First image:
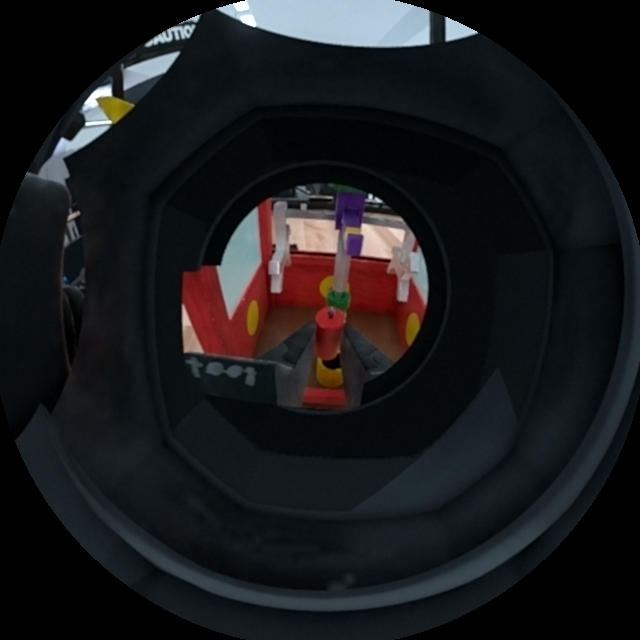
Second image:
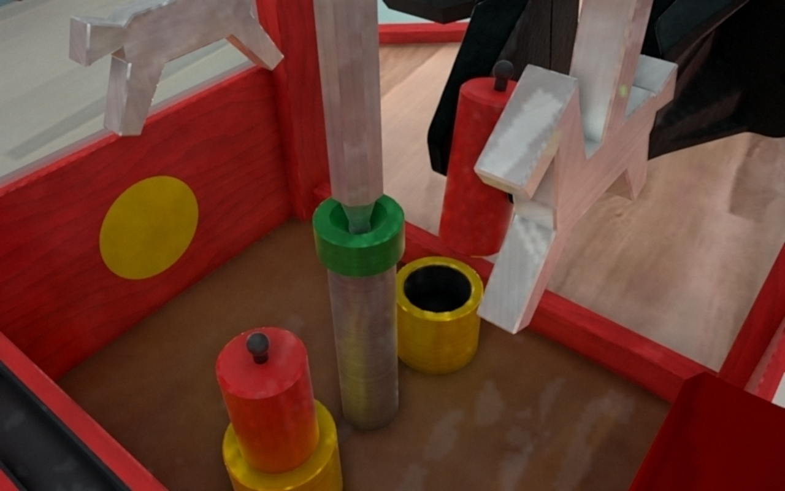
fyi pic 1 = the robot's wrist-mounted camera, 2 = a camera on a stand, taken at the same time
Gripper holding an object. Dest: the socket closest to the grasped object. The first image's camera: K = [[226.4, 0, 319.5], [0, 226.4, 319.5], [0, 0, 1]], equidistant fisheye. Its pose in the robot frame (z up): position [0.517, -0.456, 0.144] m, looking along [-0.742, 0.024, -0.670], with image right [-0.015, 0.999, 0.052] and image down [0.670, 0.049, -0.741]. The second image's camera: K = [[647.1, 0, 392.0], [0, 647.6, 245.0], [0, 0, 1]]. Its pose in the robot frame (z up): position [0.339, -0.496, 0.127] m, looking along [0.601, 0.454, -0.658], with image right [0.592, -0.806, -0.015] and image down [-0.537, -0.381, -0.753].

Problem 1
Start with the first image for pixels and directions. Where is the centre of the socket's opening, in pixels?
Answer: [333, 360]

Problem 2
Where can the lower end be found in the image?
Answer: [326, 350]

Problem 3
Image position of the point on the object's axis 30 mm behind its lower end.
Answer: [330, 319]

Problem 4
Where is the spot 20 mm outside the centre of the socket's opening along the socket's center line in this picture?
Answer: [336, 339]

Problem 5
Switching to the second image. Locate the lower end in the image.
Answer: [471, 239]

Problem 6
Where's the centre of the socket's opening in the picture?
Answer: [437, 286]

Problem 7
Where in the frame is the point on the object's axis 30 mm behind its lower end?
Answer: [497, 100]

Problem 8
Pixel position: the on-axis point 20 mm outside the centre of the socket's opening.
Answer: [440, 215]

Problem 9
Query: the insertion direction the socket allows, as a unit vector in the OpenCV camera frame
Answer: [0.01, 0.75, 0.66]

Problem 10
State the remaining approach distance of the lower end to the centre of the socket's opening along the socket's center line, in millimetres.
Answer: 13.8 mm

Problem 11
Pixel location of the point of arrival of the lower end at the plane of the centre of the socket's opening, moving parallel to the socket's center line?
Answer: [467, 287]

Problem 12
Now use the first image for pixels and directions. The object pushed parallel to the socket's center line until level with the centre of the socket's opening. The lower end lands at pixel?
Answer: [324, 364]

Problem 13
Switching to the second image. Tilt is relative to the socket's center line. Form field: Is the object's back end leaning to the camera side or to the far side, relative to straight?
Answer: The back end leans 9° to the far side.

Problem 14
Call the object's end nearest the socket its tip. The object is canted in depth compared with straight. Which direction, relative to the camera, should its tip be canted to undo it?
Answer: Away from the camera

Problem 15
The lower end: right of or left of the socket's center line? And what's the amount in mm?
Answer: Right, 6.5 mm

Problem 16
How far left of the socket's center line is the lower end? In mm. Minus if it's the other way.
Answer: -6.5

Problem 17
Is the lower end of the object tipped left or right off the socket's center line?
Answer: Left

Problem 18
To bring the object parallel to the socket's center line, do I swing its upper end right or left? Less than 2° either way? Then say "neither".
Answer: Left
